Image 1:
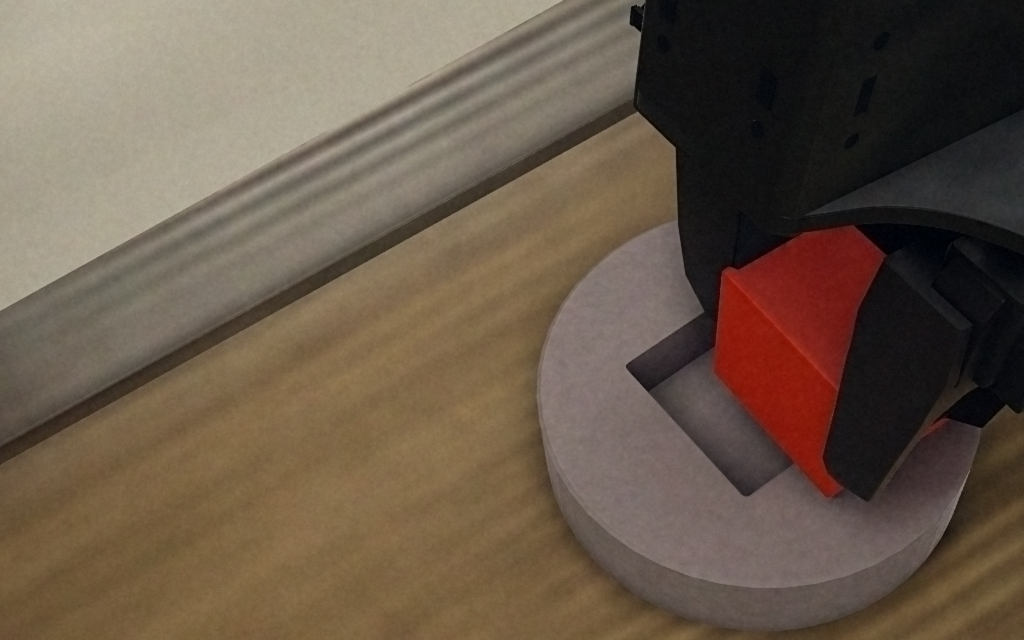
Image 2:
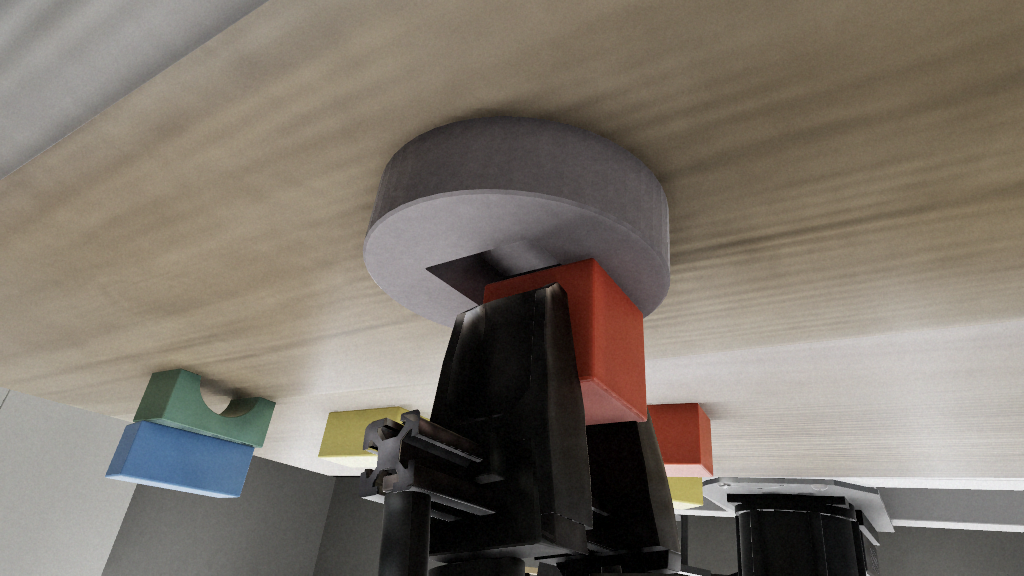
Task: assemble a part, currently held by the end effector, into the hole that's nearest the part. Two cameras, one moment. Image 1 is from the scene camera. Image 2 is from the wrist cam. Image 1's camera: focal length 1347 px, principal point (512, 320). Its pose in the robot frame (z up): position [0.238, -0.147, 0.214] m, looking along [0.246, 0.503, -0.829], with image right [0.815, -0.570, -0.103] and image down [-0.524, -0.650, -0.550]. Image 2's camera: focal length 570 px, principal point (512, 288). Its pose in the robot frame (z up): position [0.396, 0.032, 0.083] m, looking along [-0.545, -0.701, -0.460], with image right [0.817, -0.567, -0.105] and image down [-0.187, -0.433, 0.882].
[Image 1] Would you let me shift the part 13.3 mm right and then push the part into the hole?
No. That move goes the wrong way. Tilt the part's back end 2.1° towards the camera, pivoting on its leading end. Twist it 2.2° counterclockwise, as seen from its back end. Shift the part 13.3 mm left. Then guide it straight in.
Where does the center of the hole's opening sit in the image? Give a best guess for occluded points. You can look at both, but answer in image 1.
(755, 379)
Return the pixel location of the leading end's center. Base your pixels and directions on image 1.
(836, 390)
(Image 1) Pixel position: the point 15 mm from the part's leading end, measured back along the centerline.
(848, 338)
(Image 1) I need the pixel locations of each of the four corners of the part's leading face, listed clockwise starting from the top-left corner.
(710, 371), (845, 290), (966, 409), (827, 501)
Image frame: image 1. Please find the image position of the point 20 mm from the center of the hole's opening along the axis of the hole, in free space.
(761, 312)
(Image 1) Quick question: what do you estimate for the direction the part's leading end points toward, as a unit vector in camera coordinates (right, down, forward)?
[0.07, 0.58, 0.81]
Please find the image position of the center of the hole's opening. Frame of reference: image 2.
(514, 284)
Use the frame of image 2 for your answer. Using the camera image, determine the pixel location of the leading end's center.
(565, 298)
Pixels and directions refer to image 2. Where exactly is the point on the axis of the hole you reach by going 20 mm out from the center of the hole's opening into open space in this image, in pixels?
(504, 362)
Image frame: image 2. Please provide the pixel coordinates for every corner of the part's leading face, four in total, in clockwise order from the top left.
(483, 283), (593, 255), (643, 312), (544, 331)
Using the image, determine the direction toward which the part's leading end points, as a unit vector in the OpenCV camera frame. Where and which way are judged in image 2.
[0.07, -0.87, 0.49]
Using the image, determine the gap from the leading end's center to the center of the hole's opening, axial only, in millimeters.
0.7 mm
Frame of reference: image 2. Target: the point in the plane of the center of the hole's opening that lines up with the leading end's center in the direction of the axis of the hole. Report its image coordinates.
(565, 296)
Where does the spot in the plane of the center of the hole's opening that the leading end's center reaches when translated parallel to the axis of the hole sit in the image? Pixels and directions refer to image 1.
(836, 392)
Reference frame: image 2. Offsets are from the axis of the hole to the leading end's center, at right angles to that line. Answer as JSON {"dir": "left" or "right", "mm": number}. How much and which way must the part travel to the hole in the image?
{"dir": "left", "mm": 12.8}
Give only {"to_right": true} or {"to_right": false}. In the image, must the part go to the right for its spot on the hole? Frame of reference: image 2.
{"to_right": false}
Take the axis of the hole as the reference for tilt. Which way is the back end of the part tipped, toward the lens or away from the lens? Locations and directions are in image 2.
Toward the lens
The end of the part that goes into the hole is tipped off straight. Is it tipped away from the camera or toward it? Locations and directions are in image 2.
away
